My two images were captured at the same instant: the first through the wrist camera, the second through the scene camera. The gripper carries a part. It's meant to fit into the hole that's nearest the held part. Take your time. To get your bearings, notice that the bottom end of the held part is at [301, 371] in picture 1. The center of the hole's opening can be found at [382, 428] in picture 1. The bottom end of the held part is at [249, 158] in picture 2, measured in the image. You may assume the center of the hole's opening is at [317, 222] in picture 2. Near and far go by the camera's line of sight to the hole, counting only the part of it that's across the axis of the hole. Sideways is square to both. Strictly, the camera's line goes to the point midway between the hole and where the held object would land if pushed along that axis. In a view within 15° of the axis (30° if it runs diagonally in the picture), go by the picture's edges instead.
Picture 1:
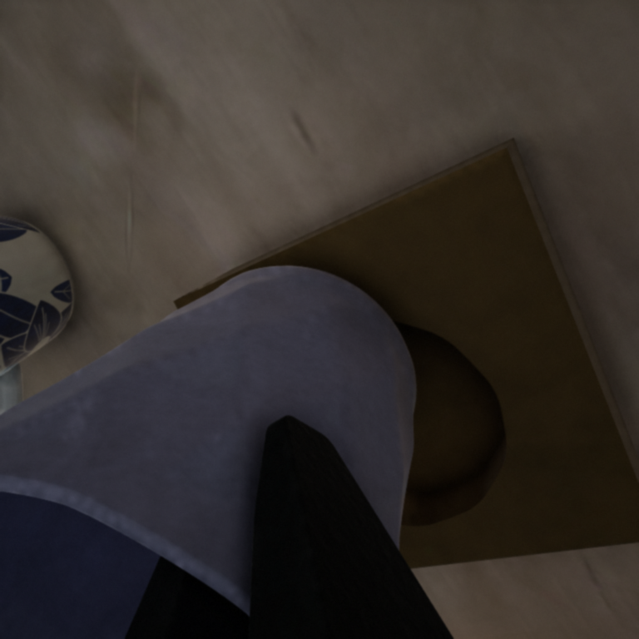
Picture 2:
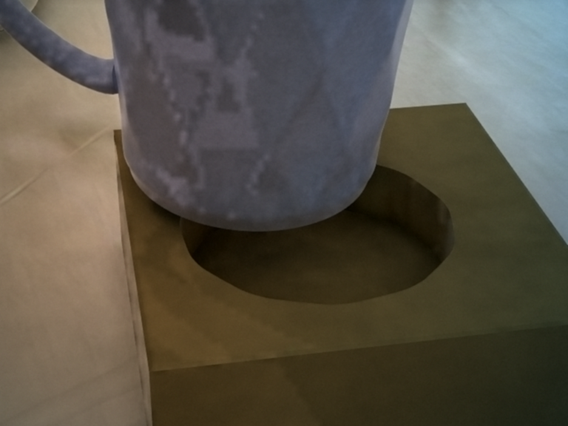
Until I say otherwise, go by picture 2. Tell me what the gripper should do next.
Swing the part's rear end 3.0 deg left and 4.2 deg farther from the camera, pivoting on its leading end. Shift the part 18.7 mm right and 24.1 mm closer to the camera. Then guide it straight in.
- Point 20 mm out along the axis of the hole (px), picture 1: [364, 465]
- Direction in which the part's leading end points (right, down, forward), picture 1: [0.28, -0.41, 0.87]
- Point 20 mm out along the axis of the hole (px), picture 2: [319, 156]
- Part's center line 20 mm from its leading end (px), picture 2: [253, 96]
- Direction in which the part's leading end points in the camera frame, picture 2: [-0.06, 0.80, 0.59]
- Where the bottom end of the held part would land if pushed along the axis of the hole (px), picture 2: [249, 175]
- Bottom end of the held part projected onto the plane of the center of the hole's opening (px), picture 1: [308, 364]
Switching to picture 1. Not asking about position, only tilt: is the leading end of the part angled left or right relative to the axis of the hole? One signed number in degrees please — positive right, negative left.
-5.0
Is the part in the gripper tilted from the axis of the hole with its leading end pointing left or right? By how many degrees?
5.0 deg left
